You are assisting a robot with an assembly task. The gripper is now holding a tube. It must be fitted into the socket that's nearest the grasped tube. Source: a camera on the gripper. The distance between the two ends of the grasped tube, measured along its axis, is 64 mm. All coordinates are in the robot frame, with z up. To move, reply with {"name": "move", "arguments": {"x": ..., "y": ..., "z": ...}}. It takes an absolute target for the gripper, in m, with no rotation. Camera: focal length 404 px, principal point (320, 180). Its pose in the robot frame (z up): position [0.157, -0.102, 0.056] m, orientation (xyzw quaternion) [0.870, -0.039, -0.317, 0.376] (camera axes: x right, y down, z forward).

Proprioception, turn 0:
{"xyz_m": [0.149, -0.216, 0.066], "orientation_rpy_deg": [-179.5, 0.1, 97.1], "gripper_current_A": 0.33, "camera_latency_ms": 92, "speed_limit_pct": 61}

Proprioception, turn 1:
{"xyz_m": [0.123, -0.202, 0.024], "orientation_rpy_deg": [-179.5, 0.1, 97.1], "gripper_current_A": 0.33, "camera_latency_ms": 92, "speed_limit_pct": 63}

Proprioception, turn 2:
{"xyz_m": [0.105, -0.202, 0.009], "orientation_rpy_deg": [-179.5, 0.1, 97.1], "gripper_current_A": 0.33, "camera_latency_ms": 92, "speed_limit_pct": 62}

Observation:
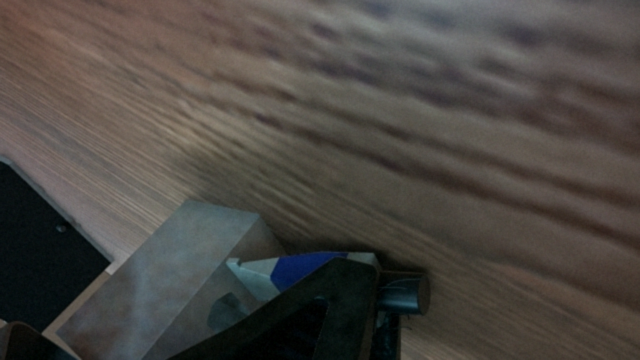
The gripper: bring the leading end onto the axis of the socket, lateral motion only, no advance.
{"name": "move", "arguments": {"x": 0.106, "y": -0.211, "z": 0.021}}
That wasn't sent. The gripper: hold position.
{"name": "move", "arguments": {"x": 0.105, "y": -0.202, "z": 0.009}}
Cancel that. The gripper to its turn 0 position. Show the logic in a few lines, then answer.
Now at [0.105, -0.202, 0.009]
Move by [0.044, -0.014, 0.057]
x: 0.105 + 0.044 = 0.149
y: -0.202 - 0.014 = -0.216
z: 0.009 + 0.057 = 0.066
Answer: {"name": "move", "arguments": {"x": 0.149, "y": -0.216, "z": 0.066}}
